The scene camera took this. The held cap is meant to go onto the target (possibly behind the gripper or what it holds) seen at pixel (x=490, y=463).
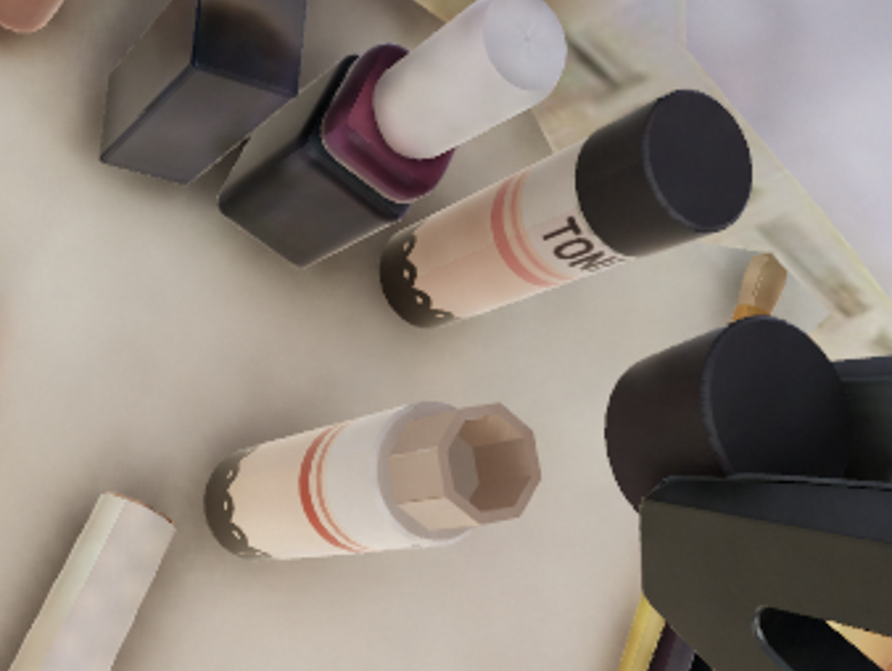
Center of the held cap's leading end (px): (675, 446)
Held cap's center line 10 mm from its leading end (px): (740, 425)
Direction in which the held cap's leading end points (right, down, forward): [-0.50, 0.18, 0.85]
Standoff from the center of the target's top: 27.5 mm
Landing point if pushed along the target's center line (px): (528, 470)

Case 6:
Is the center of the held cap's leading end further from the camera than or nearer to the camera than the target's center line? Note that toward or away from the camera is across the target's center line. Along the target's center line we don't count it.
Further

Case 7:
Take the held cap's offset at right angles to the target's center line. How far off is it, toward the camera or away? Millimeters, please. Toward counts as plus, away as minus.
-5.3 mm

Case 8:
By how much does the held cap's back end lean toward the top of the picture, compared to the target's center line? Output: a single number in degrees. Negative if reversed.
6
